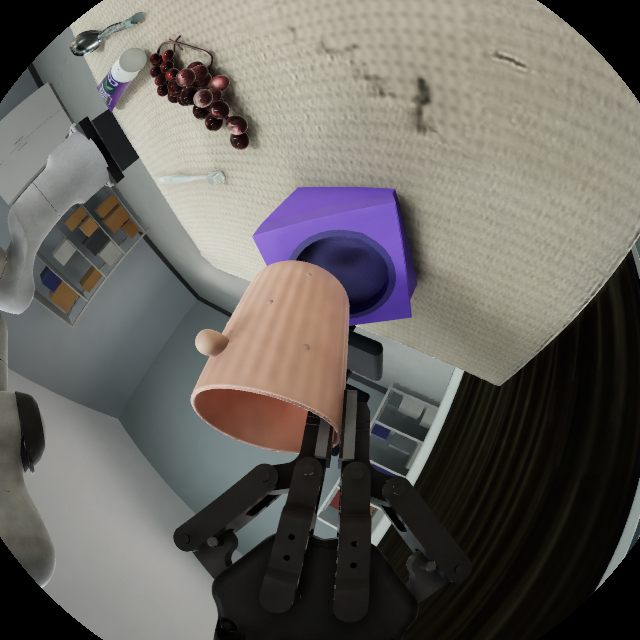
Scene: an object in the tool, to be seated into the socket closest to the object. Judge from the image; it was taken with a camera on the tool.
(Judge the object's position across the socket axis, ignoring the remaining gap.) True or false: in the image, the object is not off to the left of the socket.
False

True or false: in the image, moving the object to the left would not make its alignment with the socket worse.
False

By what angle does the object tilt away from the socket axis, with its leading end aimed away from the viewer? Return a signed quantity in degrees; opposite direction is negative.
+1
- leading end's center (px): (298, 302)
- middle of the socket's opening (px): (340, 279)
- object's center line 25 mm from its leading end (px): (291, 327)
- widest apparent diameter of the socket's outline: 97 px
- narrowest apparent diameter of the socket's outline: 78 px
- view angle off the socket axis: 36 deg
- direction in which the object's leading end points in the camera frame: [0.13, -0.69, 0.71]
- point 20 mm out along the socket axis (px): (338, 294)
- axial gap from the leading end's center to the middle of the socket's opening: 34.7 mm
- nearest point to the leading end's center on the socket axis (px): (337, 307)
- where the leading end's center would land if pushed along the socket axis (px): (306, 275)
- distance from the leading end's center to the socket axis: 28.6 mm
